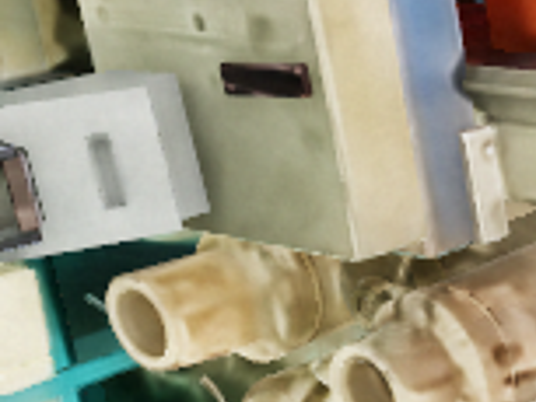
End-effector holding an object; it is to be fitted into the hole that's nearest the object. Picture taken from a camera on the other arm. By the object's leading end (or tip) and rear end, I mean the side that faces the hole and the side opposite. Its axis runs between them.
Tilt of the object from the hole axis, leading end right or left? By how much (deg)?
Right, 5 degrees

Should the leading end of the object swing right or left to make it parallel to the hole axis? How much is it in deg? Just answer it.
Left, 5 degrees

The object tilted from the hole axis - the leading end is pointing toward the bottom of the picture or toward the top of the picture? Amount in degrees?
Unclear from this view: somewhere between 6 degrees up and 24 degrees down. I'd look again from closer, or from another side.

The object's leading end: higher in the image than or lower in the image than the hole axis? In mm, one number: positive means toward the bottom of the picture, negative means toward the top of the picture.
0

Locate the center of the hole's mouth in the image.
(23, 185)

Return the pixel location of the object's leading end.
(23, 189)

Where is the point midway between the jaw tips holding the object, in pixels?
(25, 190)

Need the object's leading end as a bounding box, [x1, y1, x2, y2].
[3, 151, 44, 227]

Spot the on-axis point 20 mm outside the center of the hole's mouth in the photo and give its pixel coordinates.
(22, 192)

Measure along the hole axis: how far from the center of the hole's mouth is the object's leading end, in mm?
Unclear from nearly end-on: about 0 to 24 mm. A look from the side would settle it.

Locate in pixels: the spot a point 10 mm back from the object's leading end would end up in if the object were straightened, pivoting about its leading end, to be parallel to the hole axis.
(23, 193)

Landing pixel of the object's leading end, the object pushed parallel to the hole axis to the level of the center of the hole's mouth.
(24, 185)
